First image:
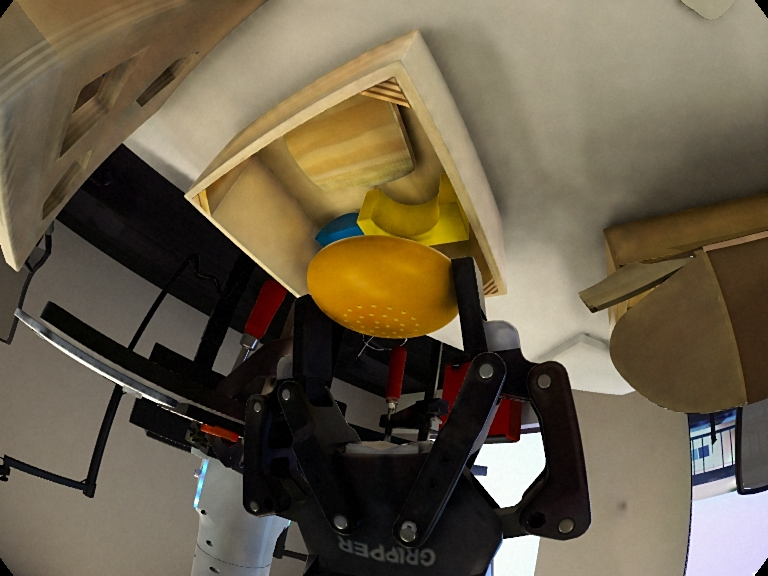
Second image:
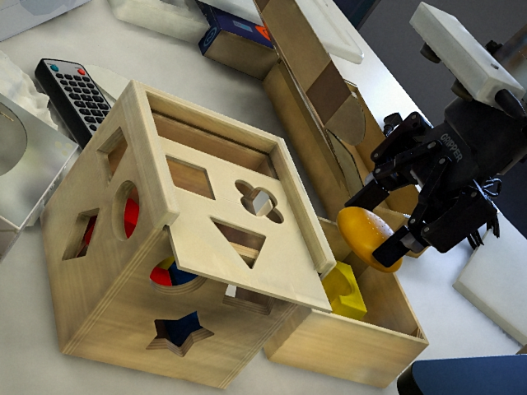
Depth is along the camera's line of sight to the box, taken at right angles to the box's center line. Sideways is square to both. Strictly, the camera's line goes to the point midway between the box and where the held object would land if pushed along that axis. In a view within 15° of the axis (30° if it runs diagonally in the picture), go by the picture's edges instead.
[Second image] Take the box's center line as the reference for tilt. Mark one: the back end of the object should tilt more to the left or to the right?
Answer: left

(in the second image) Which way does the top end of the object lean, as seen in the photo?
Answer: Right

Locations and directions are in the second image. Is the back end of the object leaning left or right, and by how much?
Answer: Right, 3°

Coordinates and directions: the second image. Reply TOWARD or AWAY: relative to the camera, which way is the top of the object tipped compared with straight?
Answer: AWAY

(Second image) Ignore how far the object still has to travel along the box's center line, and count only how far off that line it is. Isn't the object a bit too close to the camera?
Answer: No

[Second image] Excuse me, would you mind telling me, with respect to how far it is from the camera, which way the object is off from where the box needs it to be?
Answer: Too far from the camera

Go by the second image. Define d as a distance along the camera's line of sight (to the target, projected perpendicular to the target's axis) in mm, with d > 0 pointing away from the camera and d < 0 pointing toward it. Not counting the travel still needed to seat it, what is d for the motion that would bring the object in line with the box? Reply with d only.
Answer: -24.4
